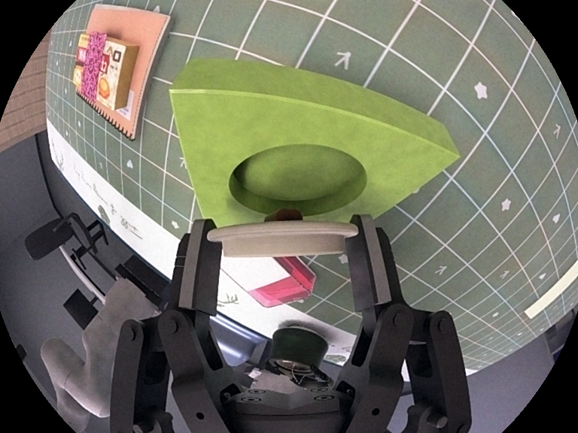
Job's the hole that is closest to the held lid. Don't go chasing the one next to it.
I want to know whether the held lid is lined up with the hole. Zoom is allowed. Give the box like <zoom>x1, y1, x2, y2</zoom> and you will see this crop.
<zoom>130, 40, 420, 330</zoom>
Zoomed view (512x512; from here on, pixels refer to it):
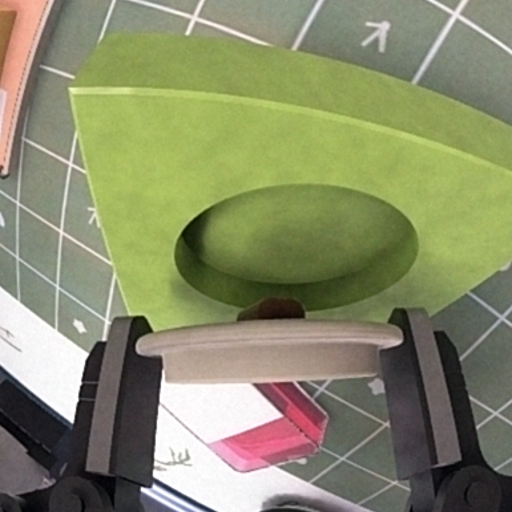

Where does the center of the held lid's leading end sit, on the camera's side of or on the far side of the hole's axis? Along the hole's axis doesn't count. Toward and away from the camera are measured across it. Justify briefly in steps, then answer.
Leading end at (268, 303), hole at (297, 266)
Gap along the axis ≈ 11.9 mm
Pushed straight in, it lands at (267, 260)
Its miss has a component of 6.9 px towards the camera
Scale that way ≈ 1.97 px/mm
Offset = 6.9 / 1.97 = 3.5 mm
=> camera's side

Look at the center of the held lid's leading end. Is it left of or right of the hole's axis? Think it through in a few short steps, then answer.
Leading end at (268, 303), hole at (297, 266)
Gap along the axis ≈ 11.9 mm
Pushed straight in, it lands at (267, 260)
Its miss has a component of 29.7 px left
Scale that way ≈ 3.95 px/mm
Offset = 29.7 / 3.95 = 7.5 mm
=> left

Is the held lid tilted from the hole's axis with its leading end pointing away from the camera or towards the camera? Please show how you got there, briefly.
If it were straight, the held lid would be seen about 66° from end-on
It's seen about 78° from end-on
Its back end leans 78 - 66 = 12° away from the camera, so its leading end points towards the camera
=> towards

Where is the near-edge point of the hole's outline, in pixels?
(300, 183)

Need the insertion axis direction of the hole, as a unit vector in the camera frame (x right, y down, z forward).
[-0.03, -0.92, 0.38]

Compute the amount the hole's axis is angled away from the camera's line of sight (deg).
60 degrees

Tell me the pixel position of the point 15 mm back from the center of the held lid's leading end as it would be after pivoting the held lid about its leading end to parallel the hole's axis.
(269, 365)
